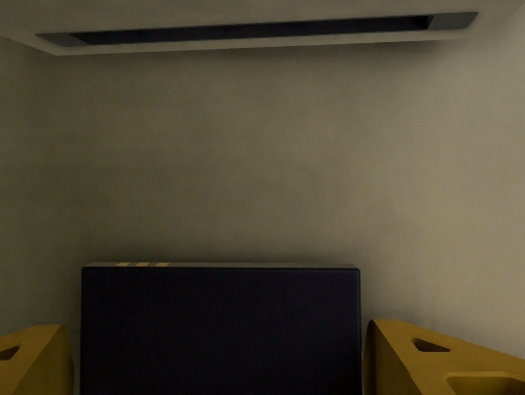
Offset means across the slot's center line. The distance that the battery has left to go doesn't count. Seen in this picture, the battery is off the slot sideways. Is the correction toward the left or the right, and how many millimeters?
Toward the right, 3.2 mm

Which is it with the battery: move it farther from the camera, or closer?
Move it closer to the camera, 21.0 mm.

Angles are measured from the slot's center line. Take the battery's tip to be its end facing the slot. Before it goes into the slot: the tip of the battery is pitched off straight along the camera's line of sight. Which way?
Away from the lens

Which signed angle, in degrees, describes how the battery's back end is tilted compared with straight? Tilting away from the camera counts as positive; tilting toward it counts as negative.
-2°

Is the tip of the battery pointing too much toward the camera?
No
